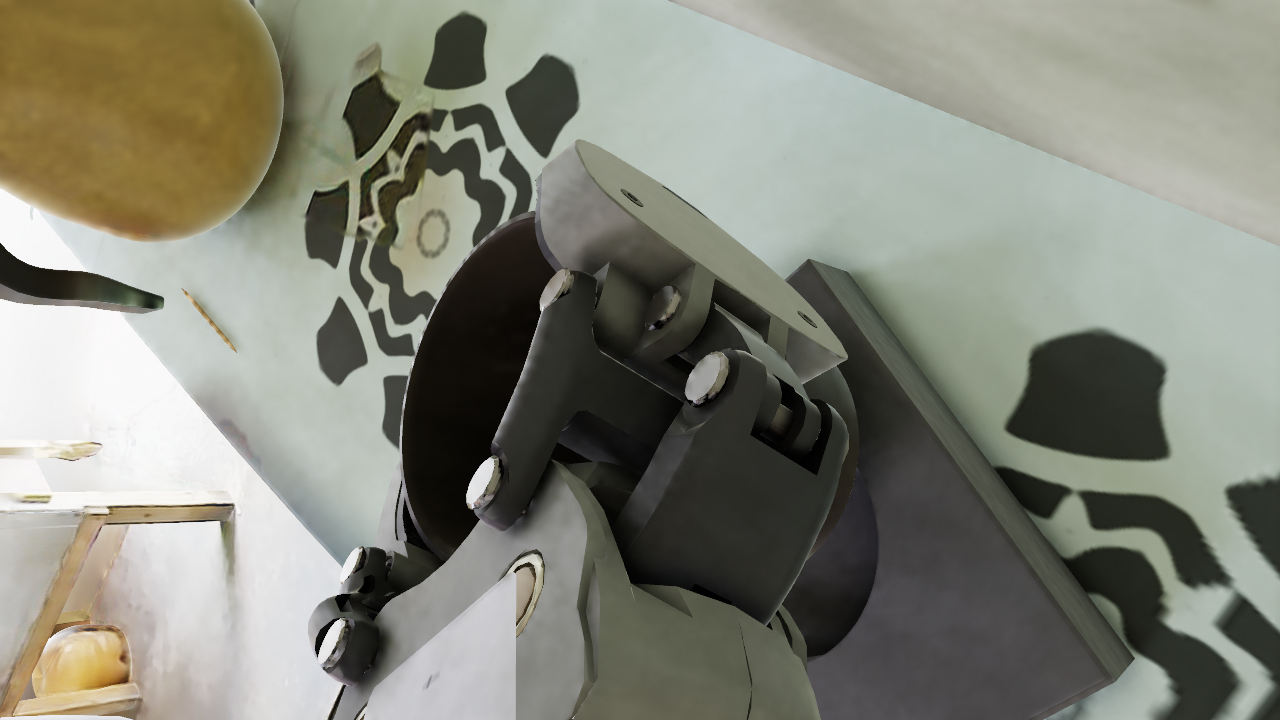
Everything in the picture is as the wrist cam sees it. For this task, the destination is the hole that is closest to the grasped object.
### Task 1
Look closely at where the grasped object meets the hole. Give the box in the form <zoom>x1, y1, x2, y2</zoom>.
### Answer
<zoom>370, 80, 1010, 720</zoom>
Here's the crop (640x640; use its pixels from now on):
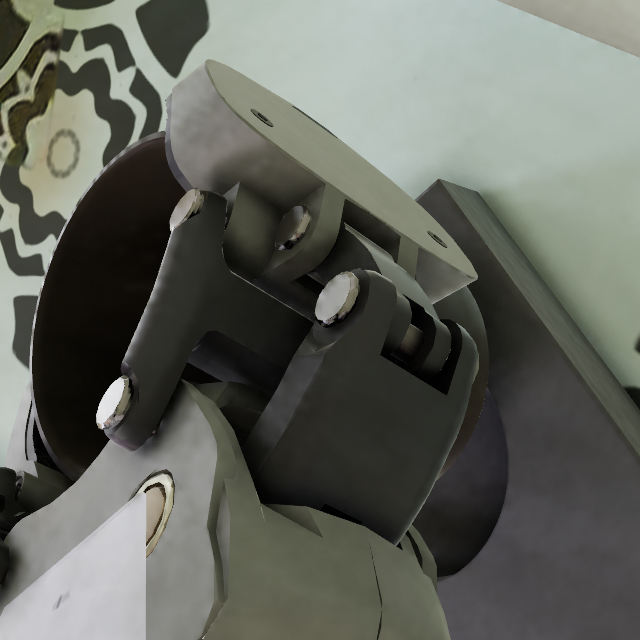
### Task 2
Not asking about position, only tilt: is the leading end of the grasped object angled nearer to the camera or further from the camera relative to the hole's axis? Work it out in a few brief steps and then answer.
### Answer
Leading end at (385, 375)
50 mm back along its center line: (238, 334)
If it were straight, that would be at (267, 379)
The difference has a component of 29.3 px further from the camera
At about 3.73 px/mm, that's 29.3 / 3.73 = 7.9 mm
Its rear end leans asin(7.9 / 50) = 9° that way, so its leading end points nearer to the camera
Answer: Nearer
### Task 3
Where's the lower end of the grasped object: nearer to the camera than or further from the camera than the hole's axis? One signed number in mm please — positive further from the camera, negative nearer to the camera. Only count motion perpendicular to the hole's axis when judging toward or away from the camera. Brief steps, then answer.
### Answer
Leading end at (385, 375), hole at (381, 453)
Gap along the axis ≈ 9.2 mm
Pushed straight in, it lands at (402, 374)
Its miss has a component of 30.2 px nearer to the camera
Scale that way ≈ 3.35 px/mm
Offset = 30.2 / 3.35 = 9.0 mm
Answer: -9.0
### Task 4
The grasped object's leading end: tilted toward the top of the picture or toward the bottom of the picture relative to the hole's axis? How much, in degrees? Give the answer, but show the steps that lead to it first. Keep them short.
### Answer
Leading end at (385, 375)
50 mm back along its center line: (238, 334)
If it were straight, that would be at (267, 379)
The difference has a component of 50.1 px toward the top of the picture
At about 4.67 px/mm, that's 50.1 / 4.67 = 10.7 mm
Its rear end leans asin(10.7 / 50) = 12° that way, so its leading end points toward the bottom of the picture
Answer: 12° down
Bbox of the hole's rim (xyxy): [274, 321, 508, 590]
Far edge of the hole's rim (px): (275, 461)
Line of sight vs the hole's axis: 30°
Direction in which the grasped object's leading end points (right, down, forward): [0.72, 0.25, 0.65]
